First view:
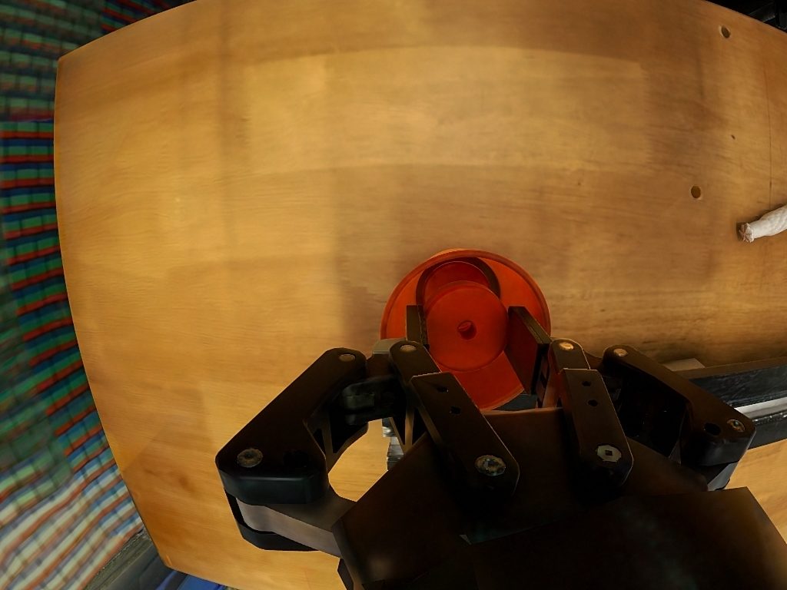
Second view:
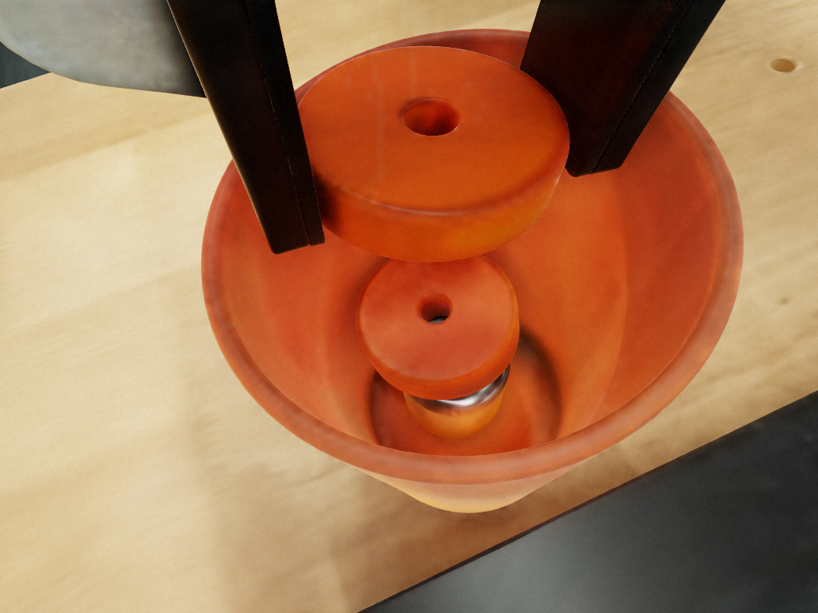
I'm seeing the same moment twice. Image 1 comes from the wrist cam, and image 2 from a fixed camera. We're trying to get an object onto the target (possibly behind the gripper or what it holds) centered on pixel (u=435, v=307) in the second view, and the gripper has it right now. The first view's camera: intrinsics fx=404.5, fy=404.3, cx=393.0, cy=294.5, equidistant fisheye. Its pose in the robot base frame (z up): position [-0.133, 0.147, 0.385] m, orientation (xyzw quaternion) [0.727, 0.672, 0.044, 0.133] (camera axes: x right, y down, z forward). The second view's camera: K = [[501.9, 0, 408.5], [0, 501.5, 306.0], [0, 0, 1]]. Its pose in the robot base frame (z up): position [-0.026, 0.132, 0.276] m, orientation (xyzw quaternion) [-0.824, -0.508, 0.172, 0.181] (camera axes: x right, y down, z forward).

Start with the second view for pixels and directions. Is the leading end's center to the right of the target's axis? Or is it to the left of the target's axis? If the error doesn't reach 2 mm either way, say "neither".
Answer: neither
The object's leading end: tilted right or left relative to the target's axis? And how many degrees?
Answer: Left, 6°
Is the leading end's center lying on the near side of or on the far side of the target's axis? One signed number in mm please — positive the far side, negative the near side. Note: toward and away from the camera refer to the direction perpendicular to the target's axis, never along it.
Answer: 0
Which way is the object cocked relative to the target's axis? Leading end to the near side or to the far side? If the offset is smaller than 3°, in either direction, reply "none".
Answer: Near side
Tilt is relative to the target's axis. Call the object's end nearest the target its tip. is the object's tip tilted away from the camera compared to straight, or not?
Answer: no
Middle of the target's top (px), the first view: [457, 295]
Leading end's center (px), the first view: [462, 323]
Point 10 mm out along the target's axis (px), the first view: [458, 300]
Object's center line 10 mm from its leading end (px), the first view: [466, 329]
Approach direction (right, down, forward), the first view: [0.11, -0.25, 0.96]
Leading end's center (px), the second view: [425, 171]
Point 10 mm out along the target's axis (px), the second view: [432, 285]
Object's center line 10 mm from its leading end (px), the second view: [426, 112]
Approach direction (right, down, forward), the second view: [0.10, 0.47, 0.88]
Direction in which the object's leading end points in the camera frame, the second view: [0.01, 0.57, 0.82]
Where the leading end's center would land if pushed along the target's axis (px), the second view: [439, 308]
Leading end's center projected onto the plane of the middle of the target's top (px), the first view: [458, 296]
